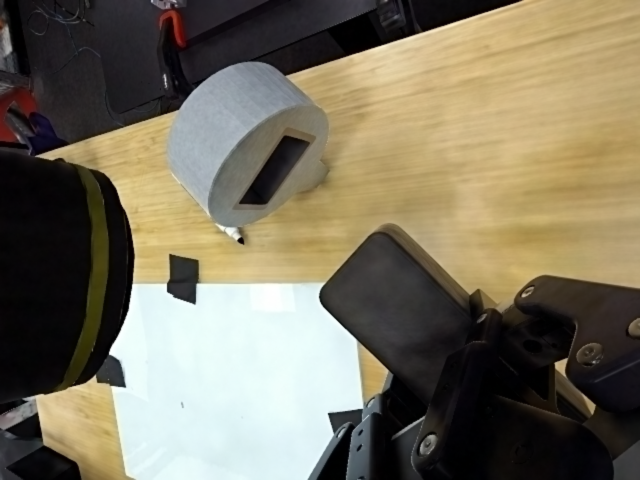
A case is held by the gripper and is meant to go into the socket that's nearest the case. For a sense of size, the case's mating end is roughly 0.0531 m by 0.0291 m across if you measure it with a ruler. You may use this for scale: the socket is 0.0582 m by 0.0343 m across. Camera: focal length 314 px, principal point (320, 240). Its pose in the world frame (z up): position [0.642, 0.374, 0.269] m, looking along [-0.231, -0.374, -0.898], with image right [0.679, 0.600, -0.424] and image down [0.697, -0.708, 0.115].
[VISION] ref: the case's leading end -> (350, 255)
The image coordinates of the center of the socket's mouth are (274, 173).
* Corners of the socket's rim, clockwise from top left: (285, 133), (310, 142), (266, 204), (237, 205)
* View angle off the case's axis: 87°
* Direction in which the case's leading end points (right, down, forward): [-0.71, -0.69, 0.16]
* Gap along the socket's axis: 81.4 mm
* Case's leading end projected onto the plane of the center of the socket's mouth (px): (253, 156)
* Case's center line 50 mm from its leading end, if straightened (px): (422, 327)
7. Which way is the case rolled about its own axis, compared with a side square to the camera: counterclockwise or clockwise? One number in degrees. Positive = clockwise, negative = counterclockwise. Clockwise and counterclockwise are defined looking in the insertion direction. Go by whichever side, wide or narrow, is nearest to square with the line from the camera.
-21
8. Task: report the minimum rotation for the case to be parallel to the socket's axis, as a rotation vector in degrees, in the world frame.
[0, -5, 0]
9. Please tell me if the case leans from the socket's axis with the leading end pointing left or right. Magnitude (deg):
Left, 1°
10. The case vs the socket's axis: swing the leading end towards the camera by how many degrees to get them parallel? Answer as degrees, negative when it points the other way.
-4
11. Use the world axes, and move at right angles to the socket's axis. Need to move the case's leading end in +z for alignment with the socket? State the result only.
No
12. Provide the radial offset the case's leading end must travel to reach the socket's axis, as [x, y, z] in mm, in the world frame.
[0.0, -9.2, -32.2]
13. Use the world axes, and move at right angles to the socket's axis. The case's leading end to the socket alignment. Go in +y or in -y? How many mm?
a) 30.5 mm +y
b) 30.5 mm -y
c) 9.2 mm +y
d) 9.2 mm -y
d
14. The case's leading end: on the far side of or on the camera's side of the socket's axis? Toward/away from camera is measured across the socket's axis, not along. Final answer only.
Camera's side
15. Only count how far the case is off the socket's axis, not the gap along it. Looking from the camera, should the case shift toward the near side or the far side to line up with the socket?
Far side
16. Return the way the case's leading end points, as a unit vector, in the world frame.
[-1.00, 0.00, 0.08]
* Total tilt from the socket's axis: 5°
